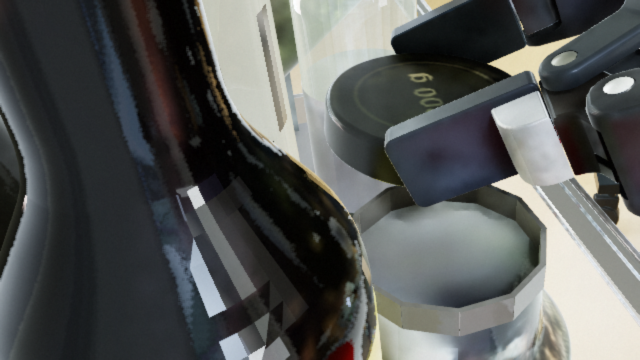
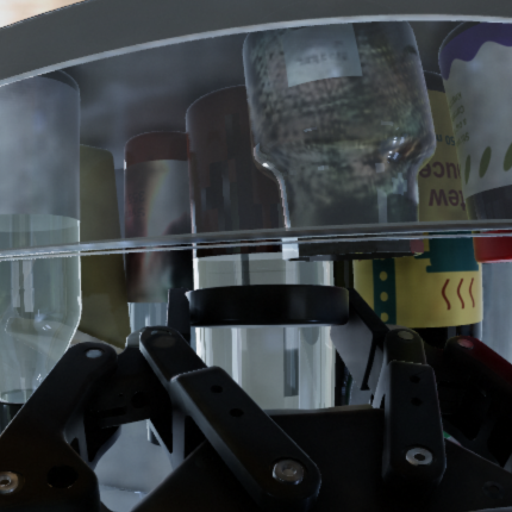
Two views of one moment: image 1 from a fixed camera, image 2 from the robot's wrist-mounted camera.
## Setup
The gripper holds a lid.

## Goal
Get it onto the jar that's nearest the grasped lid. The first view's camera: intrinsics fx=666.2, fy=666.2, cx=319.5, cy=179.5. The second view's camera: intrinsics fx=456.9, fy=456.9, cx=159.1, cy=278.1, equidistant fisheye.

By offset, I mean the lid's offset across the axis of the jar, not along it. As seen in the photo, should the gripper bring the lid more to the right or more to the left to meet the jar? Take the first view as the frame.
It should bring it more to the right.
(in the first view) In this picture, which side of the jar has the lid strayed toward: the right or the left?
It has strayed toward the left.
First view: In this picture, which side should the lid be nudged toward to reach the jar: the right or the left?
It should be nudged toward the right.
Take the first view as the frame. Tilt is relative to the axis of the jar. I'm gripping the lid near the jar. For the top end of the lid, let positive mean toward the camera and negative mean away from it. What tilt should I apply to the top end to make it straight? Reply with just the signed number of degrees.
2
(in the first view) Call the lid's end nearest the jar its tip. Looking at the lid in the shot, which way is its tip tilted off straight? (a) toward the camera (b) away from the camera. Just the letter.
a
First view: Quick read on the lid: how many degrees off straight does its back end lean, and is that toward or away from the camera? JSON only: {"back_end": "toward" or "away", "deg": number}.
{"back_end": "away", "deg": 2}
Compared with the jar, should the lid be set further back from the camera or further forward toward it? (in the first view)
Further forward
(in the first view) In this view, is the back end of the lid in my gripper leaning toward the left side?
No
